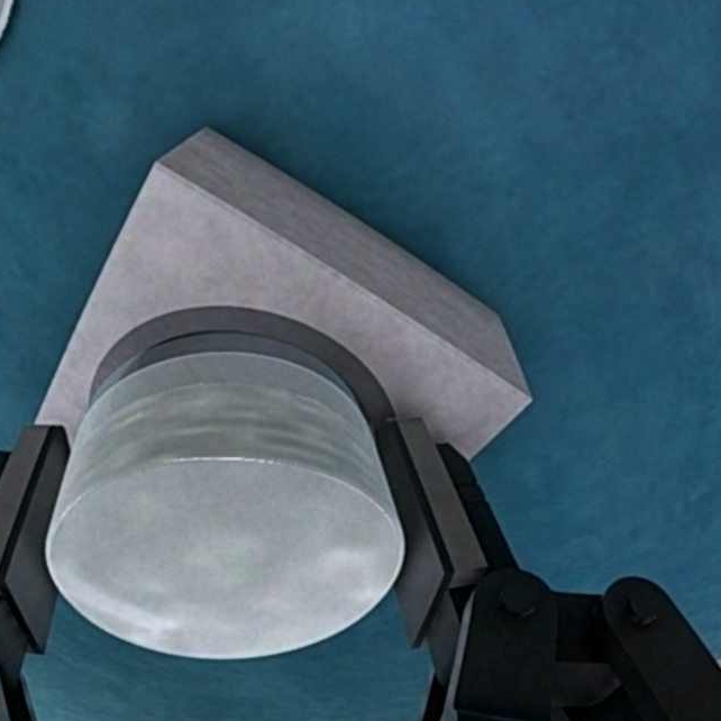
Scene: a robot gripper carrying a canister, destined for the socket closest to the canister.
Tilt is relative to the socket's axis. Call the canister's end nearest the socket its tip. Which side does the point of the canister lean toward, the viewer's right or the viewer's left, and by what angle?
The viewer's left, 12.7°

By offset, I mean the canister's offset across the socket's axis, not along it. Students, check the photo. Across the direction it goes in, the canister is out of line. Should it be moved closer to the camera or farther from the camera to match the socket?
Farther

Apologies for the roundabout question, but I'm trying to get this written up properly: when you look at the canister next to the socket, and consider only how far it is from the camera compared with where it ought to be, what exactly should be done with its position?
Move it farther from the camera

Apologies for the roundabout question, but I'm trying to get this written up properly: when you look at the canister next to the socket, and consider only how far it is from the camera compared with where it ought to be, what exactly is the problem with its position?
It's too close to the camera

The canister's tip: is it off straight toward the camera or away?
Away, by 2.9°.

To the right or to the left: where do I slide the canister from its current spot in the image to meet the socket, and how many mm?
To the right, 2.3 mm

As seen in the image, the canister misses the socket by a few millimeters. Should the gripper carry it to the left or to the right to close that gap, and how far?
To the right, 2.3 mm

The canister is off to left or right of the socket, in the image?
Left
